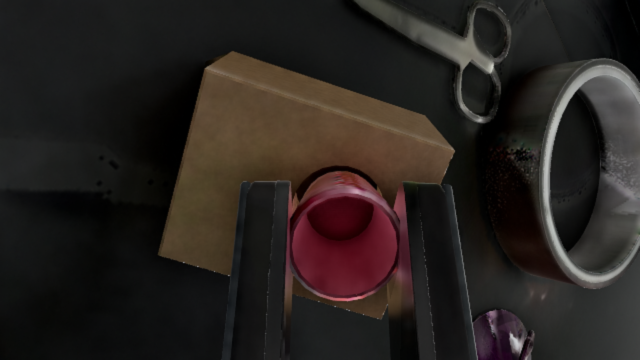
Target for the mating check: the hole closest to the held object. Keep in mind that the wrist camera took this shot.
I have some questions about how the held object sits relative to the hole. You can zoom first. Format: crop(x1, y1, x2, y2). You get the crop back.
crop(180, 50, 420, 290)
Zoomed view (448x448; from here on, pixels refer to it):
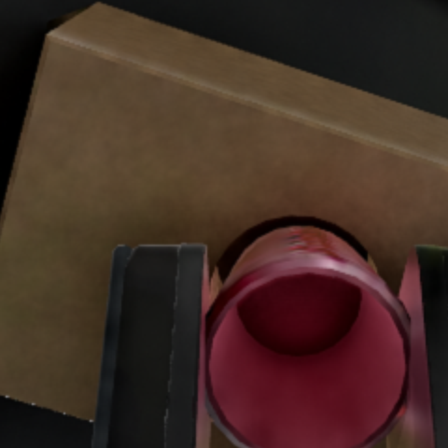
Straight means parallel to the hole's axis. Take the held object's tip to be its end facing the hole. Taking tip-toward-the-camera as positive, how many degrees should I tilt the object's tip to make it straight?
5.9 degrees
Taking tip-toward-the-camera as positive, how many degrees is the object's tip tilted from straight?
-5.9 degrees
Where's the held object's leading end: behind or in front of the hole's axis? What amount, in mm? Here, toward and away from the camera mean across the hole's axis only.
in front, 2.8 mm
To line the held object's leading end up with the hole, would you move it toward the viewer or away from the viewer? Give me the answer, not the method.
away
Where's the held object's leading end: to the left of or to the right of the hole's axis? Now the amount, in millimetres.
right, 0.4 mm
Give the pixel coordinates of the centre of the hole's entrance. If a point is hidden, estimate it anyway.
(294, 296)
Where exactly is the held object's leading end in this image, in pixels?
(298, 291)
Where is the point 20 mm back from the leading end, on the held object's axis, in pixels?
(307, 366)
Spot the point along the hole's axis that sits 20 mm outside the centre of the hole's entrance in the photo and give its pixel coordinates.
(301, 391)
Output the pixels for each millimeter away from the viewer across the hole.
9.0
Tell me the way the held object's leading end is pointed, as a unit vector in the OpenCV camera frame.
[0.00, -0.24, 0.97]
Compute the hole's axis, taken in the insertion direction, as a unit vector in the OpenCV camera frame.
[0.01, -0.34, 0.94]
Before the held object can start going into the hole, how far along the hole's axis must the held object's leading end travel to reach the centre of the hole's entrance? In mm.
5.3 mm
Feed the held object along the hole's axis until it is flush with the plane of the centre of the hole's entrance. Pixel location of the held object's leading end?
(296, 270)
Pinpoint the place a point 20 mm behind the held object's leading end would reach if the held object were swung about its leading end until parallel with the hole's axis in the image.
(306, 391)
